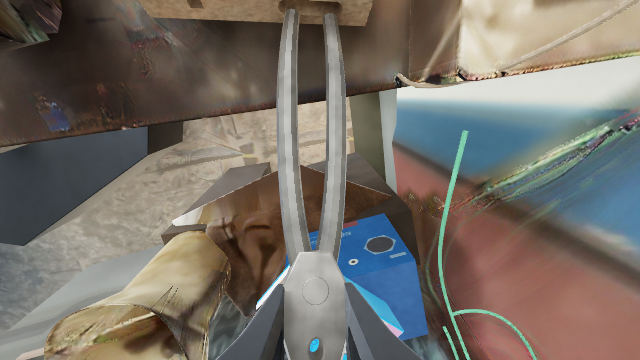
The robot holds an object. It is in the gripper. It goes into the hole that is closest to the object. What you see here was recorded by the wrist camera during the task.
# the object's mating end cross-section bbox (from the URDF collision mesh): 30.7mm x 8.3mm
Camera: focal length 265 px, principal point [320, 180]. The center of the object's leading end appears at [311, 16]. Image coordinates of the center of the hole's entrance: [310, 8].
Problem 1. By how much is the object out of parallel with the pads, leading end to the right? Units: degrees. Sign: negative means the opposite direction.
0
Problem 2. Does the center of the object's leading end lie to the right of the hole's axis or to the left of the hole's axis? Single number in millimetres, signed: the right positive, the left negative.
+0.3
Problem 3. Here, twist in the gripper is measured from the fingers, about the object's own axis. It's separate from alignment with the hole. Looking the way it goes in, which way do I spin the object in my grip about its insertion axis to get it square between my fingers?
Counterclockwise
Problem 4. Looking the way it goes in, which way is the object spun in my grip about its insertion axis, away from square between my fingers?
Clockwise
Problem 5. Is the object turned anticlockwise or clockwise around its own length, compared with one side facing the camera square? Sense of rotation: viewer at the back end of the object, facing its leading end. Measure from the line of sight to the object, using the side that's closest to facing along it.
clockwise
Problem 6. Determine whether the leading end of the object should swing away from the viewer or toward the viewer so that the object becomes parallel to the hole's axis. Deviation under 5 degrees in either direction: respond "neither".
neither
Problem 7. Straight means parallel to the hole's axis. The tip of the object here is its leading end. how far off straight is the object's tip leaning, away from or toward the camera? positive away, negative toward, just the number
+3°
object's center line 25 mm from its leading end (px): [311, 62]
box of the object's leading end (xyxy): [284, 8, 336, 23]
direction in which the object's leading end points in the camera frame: [-0.01, -0.98, 0.21]
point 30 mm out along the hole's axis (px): [310, 65]
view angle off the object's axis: 46 degrees
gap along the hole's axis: 4.3 mm
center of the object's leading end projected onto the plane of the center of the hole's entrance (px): [311, 8]
